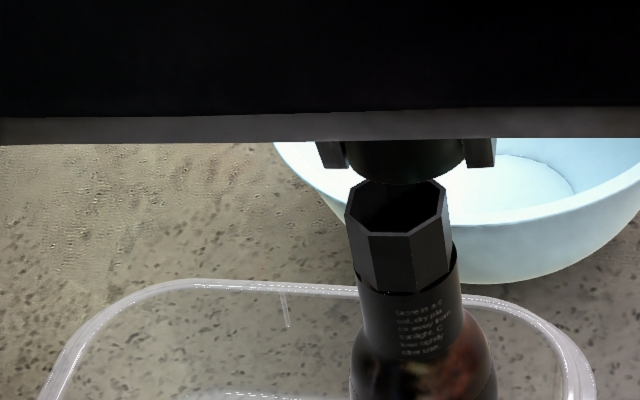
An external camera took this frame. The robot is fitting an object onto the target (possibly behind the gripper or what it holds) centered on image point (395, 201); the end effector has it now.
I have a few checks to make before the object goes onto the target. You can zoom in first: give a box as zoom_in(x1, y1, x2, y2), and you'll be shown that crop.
zoom_in(250, 30, 520, 300)
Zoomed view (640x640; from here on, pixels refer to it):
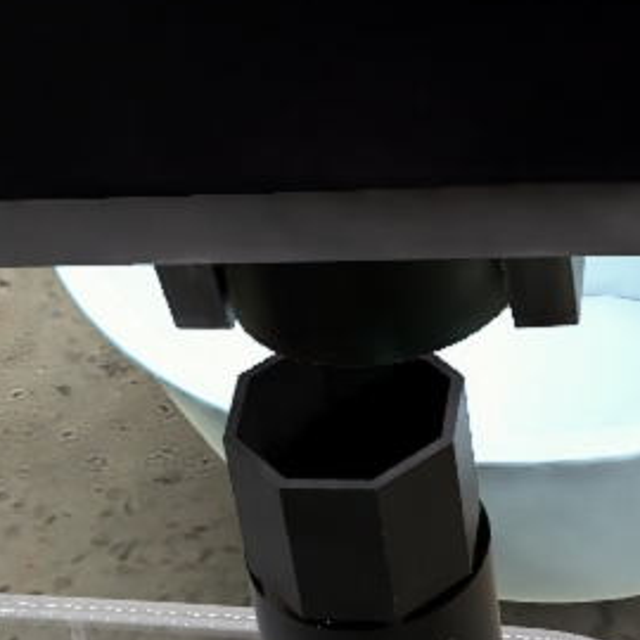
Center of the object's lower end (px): [376, 282]
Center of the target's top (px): [343, 407]
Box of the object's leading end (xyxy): [231, 201, 524, 369]
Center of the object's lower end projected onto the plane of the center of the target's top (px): [388, 357]
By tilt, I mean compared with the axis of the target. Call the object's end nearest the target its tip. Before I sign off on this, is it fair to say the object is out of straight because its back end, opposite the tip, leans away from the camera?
Yes
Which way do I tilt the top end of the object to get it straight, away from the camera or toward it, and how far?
Toward the camera, 6 degrees
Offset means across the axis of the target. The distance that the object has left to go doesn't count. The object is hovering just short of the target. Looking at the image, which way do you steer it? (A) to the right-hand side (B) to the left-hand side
B
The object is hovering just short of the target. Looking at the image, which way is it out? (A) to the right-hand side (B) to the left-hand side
A
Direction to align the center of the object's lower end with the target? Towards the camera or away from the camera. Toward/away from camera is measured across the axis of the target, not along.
Towards
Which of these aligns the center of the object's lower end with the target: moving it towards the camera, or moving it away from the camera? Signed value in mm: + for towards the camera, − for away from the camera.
7
